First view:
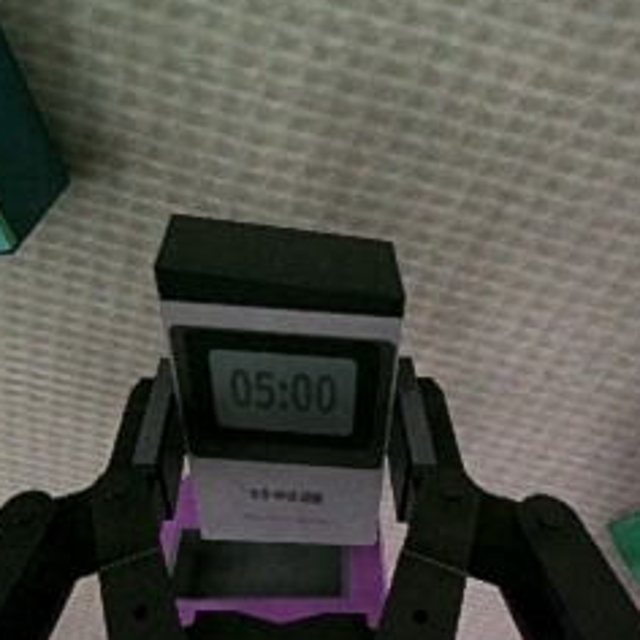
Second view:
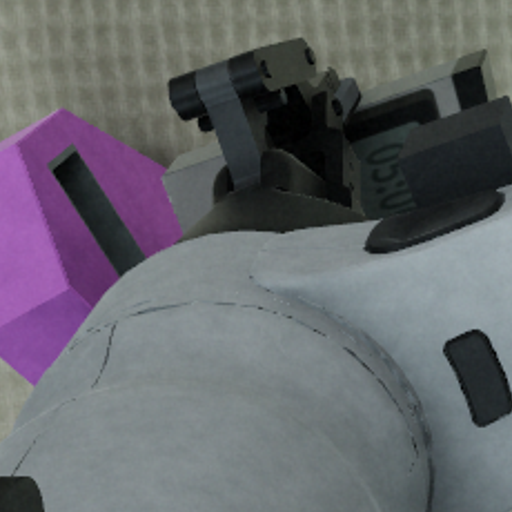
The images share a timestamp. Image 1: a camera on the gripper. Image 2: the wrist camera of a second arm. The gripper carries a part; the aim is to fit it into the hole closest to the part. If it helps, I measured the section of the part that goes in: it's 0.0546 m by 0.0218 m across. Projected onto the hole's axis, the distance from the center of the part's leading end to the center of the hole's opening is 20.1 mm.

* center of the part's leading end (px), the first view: [288, 511]
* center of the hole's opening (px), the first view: [255, 560]
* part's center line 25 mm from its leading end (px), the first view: [289, 463]
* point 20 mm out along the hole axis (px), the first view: [243, 525]
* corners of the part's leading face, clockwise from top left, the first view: [209, 480], [368, 485], [375, 546], [201, 540]
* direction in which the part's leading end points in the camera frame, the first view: [0.00, 0.80, 0.60]
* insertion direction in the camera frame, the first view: [0.20, 0.81, 0.55]
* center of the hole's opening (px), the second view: [115, 239]
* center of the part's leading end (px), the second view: [199, 244]
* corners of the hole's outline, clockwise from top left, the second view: [51, 170], [76, 150], [175, 304], [155, 331]
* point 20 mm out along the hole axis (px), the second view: [170, 209]
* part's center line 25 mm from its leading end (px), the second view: [275, 221]
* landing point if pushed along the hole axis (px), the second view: [144, 274]
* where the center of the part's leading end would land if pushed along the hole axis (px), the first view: [298, 547]

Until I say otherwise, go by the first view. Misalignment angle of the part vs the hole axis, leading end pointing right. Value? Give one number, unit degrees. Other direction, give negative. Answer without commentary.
-10

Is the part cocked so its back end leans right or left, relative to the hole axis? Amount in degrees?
right, 10°

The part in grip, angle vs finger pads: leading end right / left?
left

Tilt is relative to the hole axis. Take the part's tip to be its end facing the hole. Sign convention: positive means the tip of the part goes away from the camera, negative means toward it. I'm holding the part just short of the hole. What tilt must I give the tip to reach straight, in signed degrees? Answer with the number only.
-6

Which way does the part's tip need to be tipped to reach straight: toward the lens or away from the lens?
Toward the lens, by 6°.

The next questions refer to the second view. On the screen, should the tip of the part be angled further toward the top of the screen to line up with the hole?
No

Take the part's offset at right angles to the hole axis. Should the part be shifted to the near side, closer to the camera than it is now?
Yes
